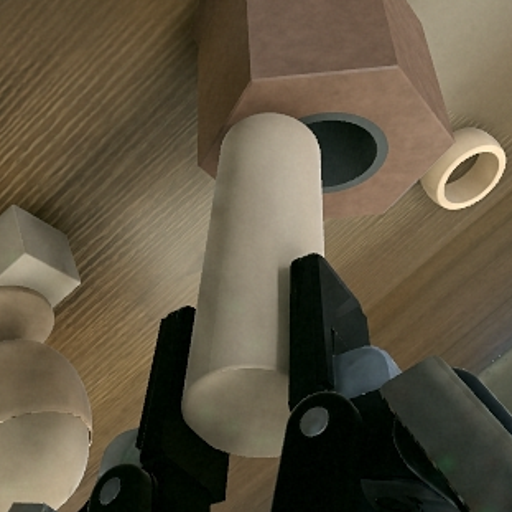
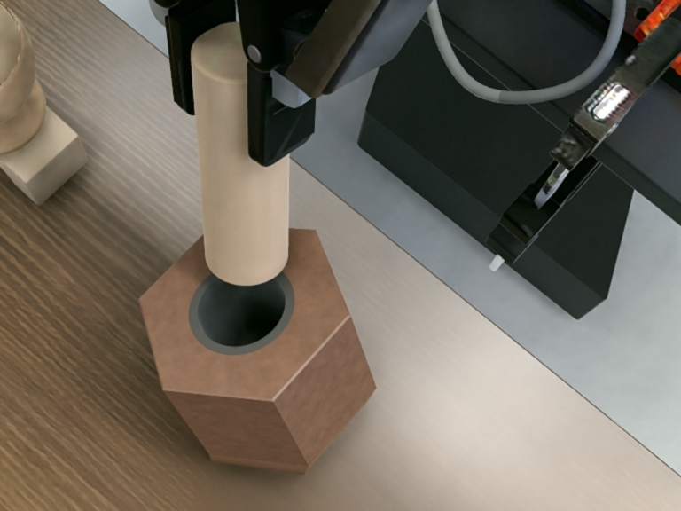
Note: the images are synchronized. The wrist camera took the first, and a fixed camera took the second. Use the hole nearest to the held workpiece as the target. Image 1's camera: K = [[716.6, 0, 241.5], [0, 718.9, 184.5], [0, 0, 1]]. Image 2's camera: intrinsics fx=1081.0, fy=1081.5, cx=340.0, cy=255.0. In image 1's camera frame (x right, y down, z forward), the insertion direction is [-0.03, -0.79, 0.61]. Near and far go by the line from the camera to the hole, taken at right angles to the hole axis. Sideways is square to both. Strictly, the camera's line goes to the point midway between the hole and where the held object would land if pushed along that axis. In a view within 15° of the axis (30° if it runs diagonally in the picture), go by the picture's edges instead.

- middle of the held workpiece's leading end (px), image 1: (270, 153)
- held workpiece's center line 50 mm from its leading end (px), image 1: (263, 272)
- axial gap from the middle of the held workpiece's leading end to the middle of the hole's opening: 4.1 mm
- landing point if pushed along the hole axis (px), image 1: (269, 143)
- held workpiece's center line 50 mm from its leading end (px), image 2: (243, 151)
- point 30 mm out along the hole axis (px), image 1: (336, 237)
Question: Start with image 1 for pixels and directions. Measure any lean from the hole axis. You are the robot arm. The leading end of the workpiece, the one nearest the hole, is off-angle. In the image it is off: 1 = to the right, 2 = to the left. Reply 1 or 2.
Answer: 1
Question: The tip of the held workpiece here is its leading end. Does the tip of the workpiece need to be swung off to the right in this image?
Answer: No.
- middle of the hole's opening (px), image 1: (325, 155)
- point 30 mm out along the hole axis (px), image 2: (217, 260)
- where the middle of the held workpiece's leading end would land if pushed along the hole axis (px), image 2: (249, 261)
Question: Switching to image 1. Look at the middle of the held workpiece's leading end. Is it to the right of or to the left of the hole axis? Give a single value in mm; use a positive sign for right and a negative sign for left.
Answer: -16.4
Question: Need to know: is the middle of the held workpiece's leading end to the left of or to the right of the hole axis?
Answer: left
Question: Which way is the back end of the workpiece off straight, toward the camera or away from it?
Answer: Toward the camera, by 15°.
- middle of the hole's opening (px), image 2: (241, 306)
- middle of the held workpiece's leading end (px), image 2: (246, 255)
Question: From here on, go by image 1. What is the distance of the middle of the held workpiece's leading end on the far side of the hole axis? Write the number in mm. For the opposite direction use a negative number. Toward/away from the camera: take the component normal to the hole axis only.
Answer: -8.5
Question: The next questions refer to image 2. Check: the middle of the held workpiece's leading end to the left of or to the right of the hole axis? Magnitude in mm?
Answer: right, 9.7 mm
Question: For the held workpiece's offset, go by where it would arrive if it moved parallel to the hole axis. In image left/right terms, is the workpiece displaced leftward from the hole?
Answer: No
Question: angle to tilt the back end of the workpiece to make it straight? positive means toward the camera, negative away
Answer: +2°
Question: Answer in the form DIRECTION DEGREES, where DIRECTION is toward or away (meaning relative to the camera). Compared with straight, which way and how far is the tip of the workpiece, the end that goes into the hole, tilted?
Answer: toward 2
